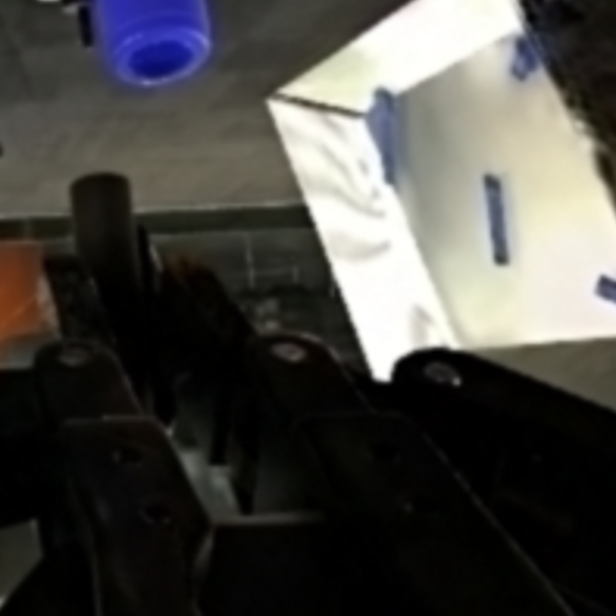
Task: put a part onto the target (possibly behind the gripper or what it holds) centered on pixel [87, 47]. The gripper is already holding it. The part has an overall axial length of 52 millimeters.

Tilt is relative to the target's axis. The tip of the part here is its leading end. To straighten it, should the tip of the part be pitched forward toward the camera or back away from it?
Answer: The tip should be pitched forward toward the camera.

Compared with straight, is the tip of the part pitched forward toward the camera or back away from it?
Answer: The tip is pitched back away from the camera.
